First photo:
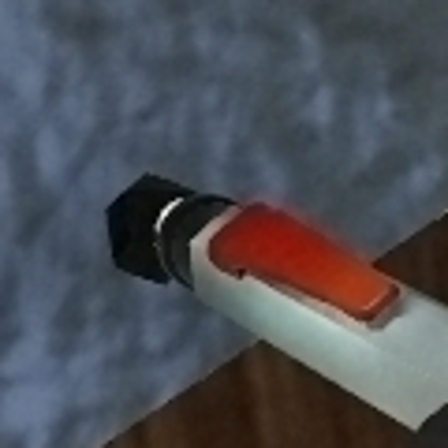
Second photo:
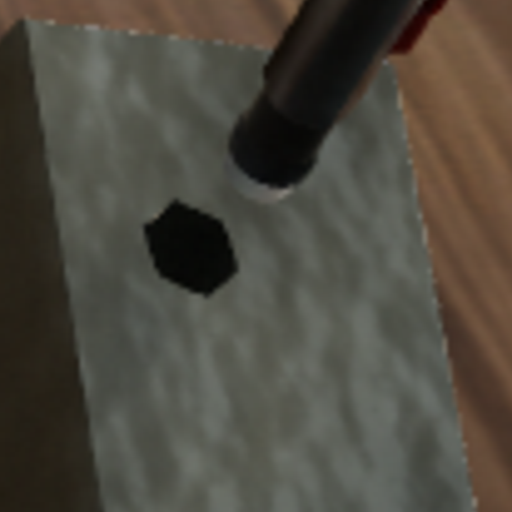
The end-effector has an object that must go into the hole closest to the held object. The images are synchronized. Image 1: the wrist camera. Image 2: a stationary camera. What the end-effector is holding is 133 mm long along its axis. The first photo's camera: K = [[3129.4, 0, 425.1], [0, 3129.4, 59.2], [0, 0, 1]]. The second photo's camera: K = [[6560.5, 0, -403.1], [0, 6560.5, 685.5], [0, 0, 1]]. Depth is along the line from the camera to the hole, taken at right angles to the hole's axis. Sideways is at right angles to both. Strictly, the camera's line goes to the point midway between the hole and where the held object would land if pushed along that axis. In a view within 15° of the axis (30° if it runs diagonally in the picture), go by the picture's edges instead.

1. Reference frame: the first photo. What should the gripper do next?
Swing the object's tail end 9 degrees toward the top of the picture and 5 degrees further from the camera, pivoting on its leading end. Move the object 1.6 mm further from the camera. Then slide it straight in.
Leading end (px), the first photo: (190, 233)
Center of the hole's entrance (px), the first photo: (155, 229)
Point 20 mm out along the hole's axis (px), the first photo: (256, 235)
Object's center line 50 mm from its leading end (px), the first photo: (428, 365)
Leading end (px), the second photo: (255, 176)
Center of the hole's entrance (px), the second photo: (190, 248)
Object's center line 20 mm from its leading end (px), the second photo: (344, 31)
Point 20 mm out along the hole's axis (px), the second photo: (300, 139)
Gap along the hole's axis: 10.9 mm
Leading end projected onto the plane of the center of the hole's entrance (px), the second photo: (196, 235)
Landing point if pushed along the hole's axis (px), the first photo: (137, 229)
